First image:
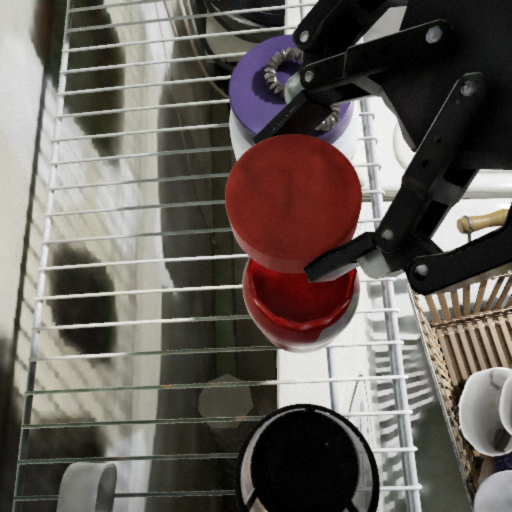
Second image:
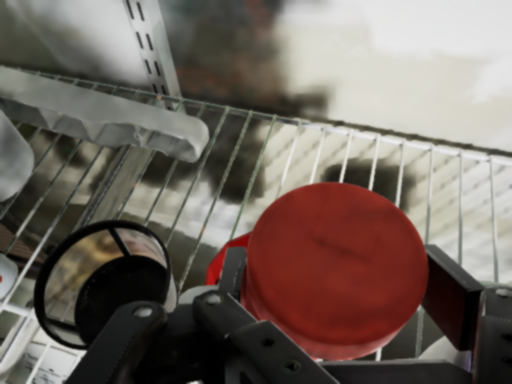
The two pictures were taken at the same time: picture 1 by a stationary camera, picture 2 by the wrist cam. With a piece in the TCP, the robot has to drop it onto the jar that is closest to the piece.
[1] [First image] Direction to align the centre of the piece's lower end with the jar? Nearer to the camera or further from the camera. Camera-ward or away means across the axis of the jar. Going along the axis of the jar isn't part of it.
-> Nearer
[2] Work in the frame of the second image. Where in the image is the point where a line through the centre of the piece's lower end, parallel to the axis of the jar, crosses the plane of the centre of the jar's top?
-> (323, 294)
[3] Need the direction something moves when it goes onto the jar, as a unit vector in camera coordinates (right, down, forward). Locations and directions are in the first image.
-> [0.08, 0.29, 0.95]
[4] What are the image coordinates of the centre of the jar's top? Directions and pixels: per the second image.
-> (267, 285)
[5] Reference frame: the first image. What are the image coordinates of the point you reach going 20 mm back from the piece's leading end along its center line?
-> (292, 195)
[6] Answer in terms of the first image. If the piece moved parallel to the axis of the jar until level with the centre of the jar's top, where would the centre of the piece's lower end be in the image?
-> (293, 226)
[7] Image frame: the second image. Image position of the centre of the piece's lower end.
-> (328, 276)
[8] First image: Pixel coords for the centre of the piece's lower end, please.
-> (293, 212)
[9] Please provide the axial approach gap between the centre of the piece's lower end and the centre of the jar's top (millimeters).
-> 20.2 mm
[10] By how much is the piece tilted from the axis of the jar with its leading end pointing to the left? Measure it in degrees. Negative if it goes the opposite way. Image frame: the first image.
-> 0
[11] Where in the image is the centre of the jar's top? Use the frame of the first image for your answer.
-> (301, 270)
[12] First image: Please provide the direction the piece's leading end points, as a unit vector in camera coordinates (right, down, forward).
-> [0.08, 0.30, 0.95]
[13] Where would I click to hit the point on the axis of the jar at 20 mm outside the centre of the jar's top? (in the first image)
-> (301, 259)
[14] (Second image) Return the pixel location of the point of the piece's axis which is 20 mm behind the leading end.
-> (335, 255)
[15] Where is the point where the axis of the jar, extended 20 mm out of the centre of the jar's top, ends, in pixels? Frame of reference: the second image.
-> (266, 267)
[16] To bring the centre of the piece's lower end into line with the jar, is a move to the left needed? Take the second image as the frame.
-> Yes
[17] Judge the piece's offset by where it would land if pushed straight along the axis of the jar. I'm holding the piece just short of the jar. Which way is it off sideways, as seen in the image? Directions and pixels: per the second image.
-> Right.
